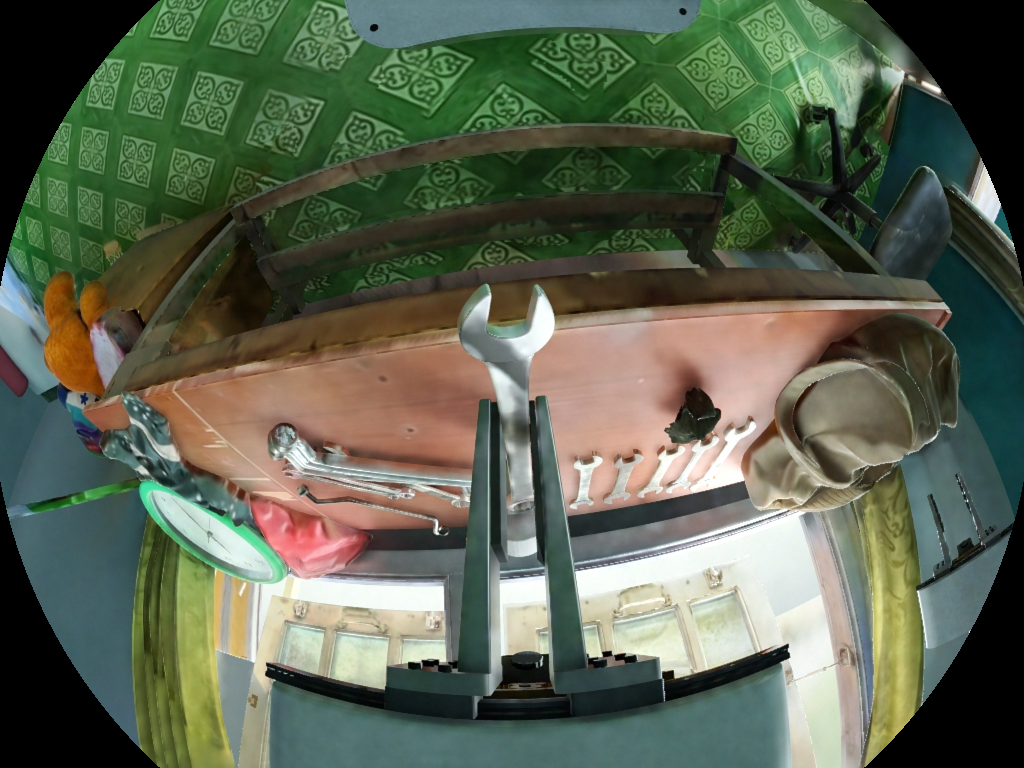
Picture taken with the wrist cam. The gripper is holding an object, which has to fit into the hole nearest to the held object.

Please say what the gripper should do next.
Turn the object 8 deg clockwise, as seen from its tail end. Shift the object 4.0 mm to the left and 2.6 mm further from the camera. Then guide it straight in.
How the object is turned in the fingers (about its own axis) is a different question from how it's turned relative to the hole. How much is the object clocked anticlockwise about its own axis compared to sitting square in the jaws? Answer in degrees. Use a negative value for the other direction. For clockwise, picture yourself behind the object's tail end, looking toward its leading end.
11
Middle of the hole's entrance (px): (516, 505)
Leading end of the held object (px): (523, 506)
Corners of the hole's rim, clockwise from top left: (496, 499), (534, 495), (537, 511), (497, 515)
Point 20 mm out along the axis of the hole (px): (515, 493)
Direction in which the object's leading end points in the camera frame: [0.06, 0.63, 0.77]
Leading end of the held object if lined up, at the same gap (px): (516, 503)
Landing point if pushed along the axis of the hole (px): (523, 509)
